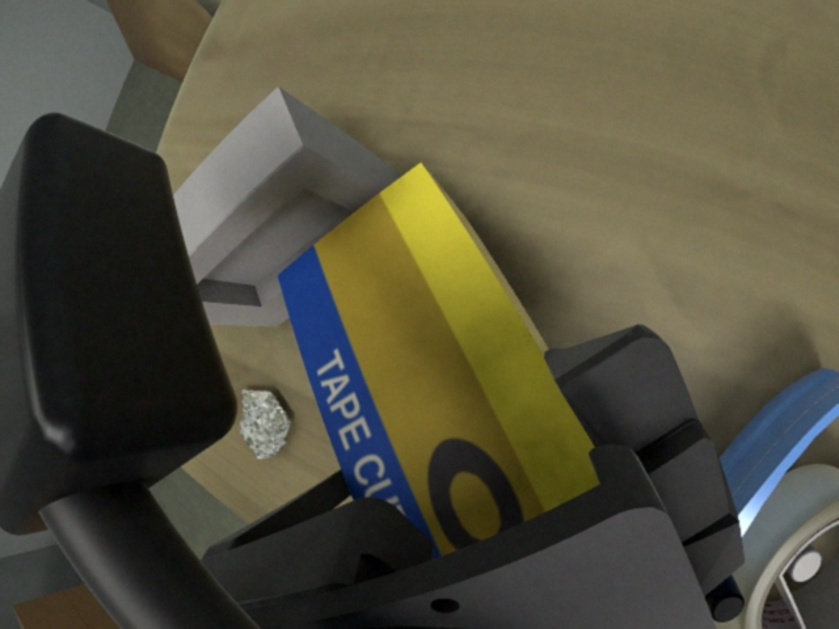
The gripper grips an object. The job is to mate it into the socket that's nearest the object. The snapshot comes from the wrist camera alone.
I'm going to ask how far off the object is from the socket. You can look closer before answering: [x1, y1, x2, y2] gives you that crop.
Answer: [50, 60, 560, 570]
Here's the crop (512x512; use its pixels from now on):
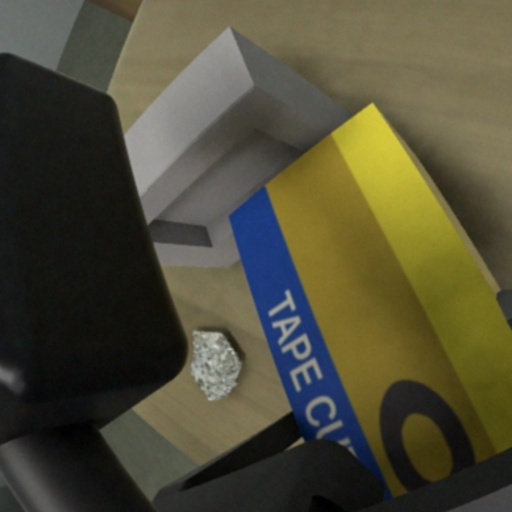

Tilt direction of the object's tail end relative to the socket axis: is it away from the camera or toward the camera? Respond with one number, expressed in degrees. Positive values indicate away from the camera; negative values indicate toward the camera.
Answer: -13

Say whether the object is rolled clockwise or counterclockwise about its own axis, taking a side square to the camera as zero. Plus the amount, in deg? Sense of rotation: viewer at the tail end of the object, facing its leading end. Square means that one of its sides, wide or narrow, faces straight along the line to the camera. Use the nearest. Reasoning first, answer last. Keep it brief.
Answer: Across its leading end, its midline runs from x=265, y=233 to x=398, y=134
Square to the camera, that would run from x=251, y=223 to x=405, y=149
So it's rolled about 18° counterclockwise
=> Counterclockwise, 18°

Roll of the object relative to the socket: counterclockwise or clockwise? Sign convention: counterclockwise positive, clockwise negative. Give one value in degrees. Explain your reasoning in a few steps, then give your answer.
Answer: Across its leading end, its midline runs from x=265, y=233 to x=398, y=134
Matched to the socket, that would run from x=268, y=234 to x=396, y=132
So it's rolled about 3° clockwise
=> -3

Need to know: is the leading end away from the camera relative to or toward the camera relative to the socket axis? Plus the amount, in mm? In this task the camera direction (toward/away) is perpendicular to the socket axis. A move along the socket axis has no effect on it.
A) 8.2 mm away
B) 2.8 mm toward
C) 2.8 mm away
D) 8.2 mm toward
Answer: A

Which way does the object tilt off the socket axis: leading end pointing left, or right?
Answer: Right
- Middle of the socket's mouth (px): x=228, y=199
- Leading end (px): x=328, y=185
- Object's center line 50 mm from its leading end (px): x=369, y=270
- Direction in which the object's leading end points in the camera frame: [-0.40, -0.81, 0.44]
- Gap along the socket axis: 10.1 mm
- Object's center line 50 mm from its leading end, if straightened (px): x=372, y=277
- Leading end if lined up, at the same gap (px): x=235, y=217
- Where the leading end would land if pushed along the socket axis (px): x=320, y=168
